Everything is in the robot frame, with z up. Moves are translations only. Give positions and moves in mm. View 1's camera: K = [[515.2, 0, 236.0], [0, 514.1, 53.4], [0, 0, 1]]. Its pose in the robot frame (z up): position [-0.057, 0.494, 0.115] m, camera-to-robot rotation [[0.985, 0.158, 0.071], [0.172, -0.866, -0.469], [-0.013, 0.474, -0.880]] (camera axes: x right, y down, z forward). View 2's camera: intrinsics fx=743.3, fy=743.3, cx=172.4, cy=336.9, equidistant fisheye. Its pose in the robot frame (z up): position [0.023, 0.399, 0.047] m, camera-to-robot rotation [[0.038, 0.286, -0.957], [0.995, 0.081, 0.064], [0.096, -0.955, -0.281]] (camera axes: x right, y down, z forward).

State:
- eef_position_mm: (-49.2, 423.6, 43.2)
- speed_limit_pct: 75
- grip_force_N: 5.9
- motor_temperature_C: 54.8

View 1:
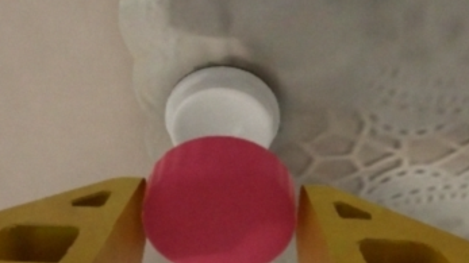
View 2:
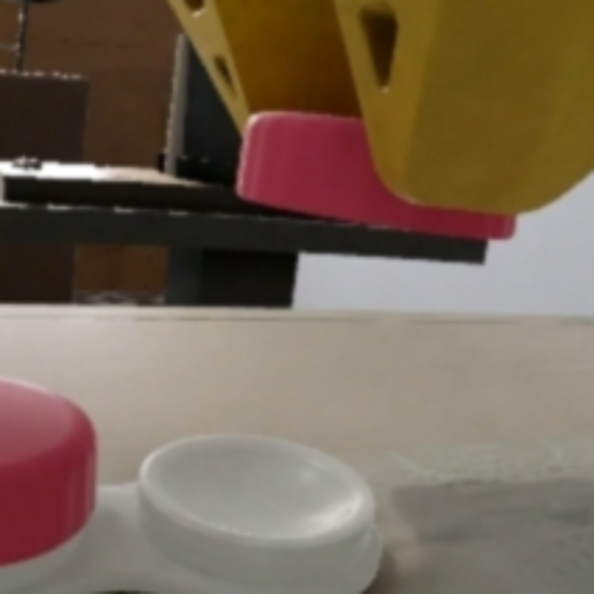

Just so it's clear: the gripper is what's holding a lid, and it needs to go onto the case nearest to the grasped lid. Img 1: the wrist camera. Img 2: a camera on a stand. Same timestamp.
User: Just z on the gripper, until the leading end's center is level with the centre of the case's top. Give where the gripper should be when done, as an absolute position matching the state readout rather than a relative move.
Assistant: (-49.2, 423.6, 12.9)
